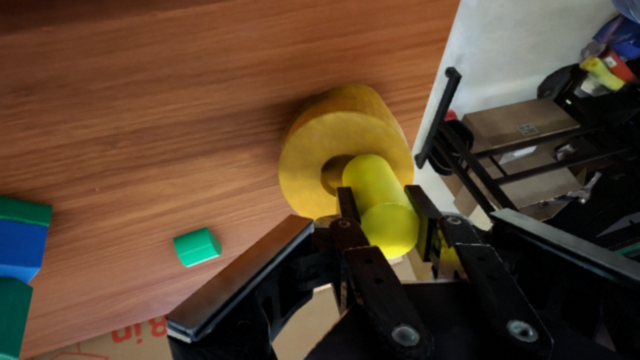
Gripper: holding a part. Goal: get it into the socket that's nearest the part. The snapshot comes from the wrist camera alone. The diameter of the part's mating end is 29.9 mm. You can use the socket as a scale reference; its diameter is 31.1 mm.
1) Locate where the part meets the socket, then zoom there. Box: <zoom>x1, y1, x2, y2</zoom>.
<zoom>270, 110, 440, 280</zoom>
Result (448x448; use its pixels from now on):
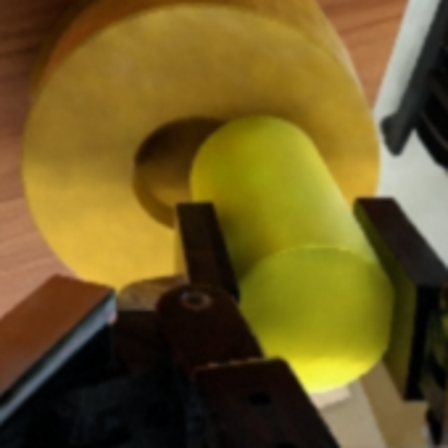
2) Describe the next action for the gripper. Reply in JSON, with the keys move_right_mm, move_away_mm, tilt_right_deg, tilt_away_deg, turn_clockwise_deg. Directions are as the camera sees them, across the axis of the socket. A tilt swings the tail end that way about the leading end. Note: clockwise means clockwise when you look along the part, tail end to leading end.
{"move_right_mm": -13.3, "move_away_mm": 0.4, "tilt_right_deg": -5, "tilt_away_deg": 4, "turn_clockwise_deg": 0}
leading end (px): x=255, y=176
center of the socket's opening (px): x=197, y=177
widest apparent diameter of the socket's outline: 134 px
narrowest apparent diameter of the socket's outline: 117 px
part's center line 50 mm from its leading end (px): x=296, y=295
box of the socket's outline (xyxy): [130, 116, 264, 233]
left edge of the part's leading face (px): x=190, y=182
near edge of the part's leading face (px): x=252, y=115
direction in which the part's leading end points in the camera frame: [-0.02, -0.43, 0.90]
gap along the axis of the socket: 1.6 mm
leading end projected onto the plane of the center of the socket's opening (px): x=255, y=172
